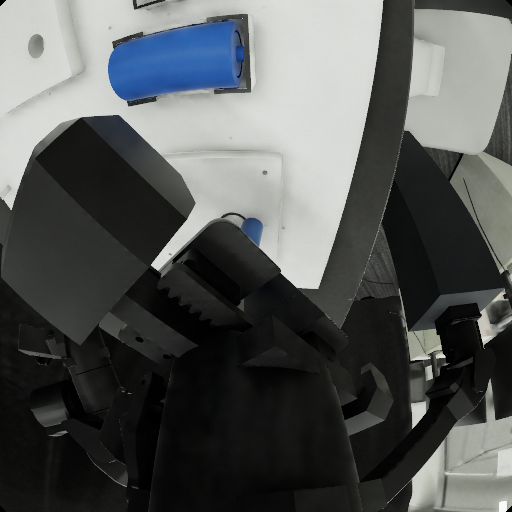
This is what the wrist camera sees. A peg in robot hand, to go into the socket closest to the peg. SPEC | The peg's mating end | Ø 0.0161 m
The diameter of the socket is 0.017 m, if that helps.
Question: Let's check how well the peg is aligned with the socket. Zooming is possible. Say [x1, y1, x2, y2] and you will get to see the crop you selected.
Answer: [210, 180, 310, 280]
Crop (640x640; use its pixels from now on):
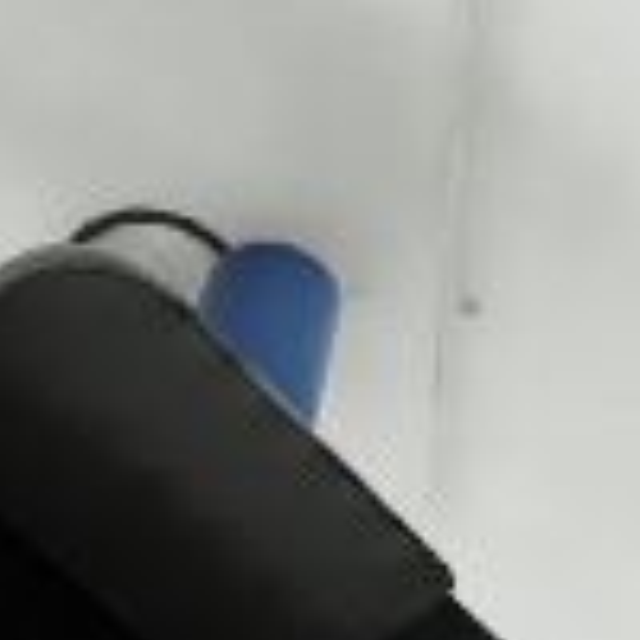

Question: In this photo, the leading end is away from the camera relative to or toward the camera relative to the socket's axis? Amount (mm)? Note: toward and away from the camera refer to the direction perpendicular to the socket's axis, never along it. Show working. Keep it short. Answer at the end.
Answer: Leading end at (272, 296), socket at (153, 276)
Gap along the axis ≈ 3.5 mm
Pushed straight in, it lands at (276, 275)
Its miss has a component of 24.4 px toward the camera
Scale that way ≈ 5.98 px/mm
Offset = 24.4 / 5.98 = 4.1 mm
Answer: Toward, 4.1 mm

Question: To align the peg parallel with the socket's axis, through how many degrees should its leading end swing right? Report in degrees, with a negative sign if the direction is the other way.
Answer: -4

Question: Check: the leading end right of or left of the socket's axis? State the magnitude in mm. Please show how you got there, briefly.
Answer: Leading end at (272, 296), socket at (153, 276)
Gap along the axis ≈ 3.5 mm
Pushed straight in, it lands at (276, 275)
Its miss has a component of 120.3 px right
Scale that way ≈ 8.6 px/mm
Offset = 120.3 / 8.6 = 14.0 mm
Answer: Right, 14.0 mm

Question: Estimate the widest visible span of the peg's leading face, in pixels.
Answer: 140 px

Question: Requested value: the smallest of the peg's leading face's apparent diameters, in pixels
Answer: 112 px

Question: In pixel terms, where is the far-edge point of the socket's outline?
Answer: (146, 325)

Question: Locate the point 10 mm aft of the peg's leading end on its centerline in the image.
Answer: (258, 349)

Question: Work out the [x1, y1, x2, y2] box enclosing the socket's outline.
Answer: [82, 224, 226, 327]

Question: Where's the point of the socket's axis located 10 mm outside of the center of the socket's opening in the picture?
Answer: (139, 339)

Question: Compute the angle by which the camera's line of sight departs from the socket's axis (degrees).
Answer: 46°

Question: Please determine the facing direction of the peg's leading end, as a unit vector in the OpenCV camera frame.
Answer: [0.15, -0.67, 0.73]

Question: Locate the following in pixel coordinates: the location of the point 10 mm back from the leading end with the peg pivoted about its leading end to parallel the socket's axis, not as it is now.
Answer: (262, 361)
